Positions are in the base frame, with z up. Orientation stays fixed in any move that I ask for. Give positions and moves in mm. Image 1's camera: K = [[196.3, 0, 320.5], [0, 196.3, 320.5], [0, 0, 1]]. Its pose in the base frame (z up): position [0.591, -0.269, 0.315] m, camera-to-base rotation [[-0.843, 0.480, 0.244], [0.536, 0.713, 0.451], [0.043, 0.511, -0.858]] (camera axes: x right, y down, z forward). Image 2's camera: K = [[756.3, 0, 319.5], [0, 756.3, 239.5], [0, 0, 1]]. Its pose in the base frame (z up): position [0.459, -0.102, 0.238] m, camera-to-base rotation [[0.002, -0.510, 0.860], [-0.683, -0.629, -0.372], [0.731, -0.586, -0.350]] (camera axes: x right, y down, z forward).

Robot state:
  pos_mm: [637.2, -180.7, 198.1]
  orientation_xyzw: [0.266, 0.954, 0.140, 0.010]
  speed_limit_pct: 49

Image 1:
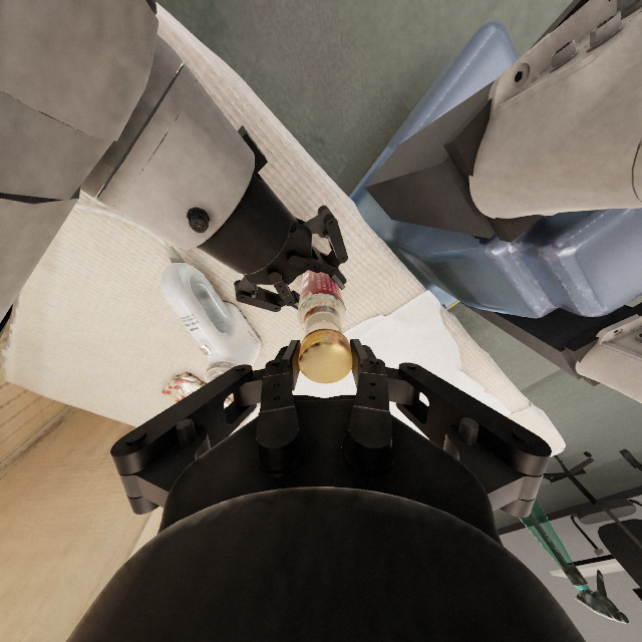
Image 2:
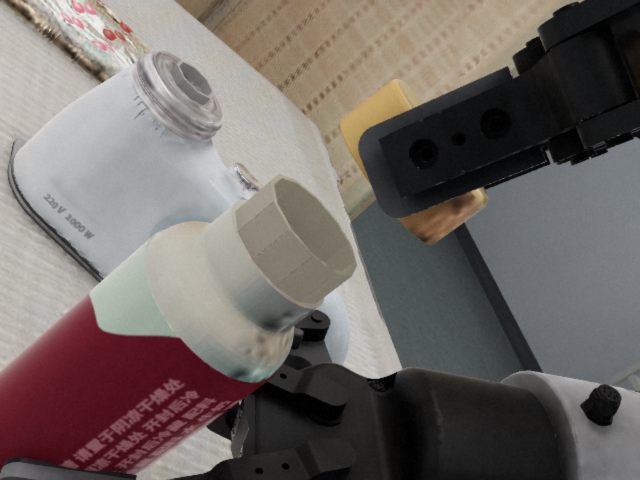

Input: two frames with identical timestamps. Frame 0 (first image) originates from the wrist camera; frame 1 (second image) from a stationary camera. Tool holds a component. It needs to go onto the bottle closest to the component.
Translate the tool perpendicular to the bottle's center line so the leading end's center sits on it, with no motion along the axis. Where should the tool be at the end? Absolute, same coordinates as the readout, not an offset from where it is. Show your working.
Now at [637.2, -180.7, 198.1]
Move by [1.9, 2.7, 0.0]
x: 637.2 + 1.9 = 639.1
y: -180.7 + 2.7 = -178.0
z: 198.1 + 0.0 = 198.1
So: [639.1, -178.0, 198.1]

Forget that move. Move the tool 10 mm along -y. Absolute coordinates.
[637.2, -190.7, 198.1]
